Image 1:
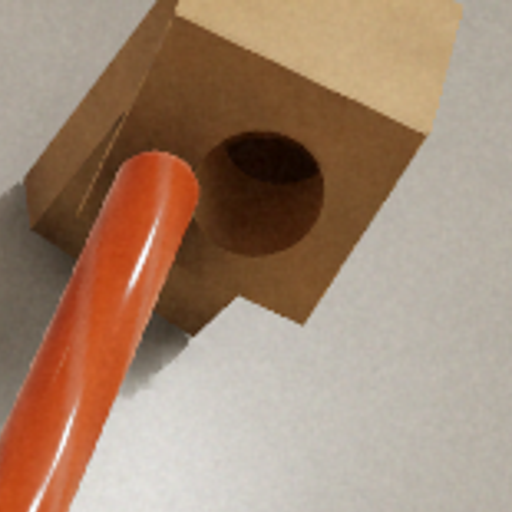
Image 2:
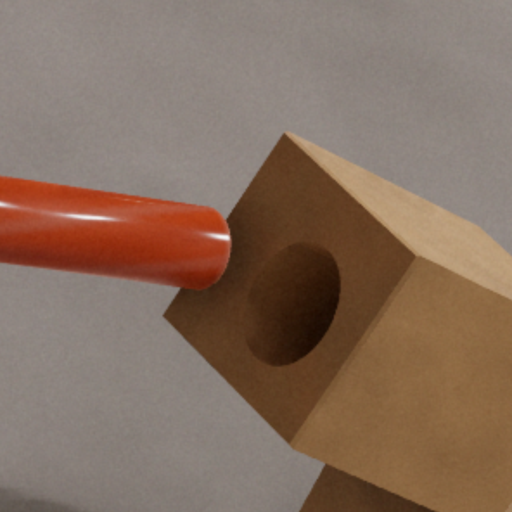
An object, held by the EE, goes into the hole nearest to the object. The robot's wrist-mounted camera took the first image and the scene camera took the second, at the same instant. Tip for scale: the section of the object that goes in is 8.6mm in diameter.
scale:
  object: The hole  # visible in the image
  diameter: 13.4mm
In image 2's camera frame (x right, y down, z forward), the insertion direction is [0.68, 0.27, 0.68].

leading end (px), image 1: (158,185)
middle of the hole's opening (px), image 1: (256,195)
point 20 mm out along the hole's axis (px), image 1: (219,292)
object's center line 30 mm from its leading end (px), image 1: (67,395)
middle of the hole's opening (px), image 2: (291,303)
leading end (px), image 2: (206,248)
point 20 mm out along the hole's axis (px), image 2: (155,240)
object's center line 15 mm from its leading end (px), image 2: (90,232)
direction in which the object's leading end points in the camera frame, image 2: [0.78, 0.07, 0.63]
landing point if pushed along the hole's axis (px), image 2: (241,265)
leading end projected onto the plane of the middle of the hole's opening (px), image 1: (169,161)

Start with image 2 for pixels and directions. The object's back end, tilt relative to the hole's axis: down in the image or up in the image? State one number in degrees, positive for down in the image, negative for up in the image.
13

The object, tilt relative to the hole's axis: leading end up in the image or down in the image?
up

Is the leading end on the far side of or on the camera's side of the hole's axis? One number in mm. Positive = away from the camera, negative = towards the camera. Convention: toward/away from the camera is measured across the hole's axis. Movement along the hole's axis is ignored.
9.5

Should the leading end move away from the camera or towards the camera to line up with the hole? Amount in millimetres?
towards, 9.5 mm
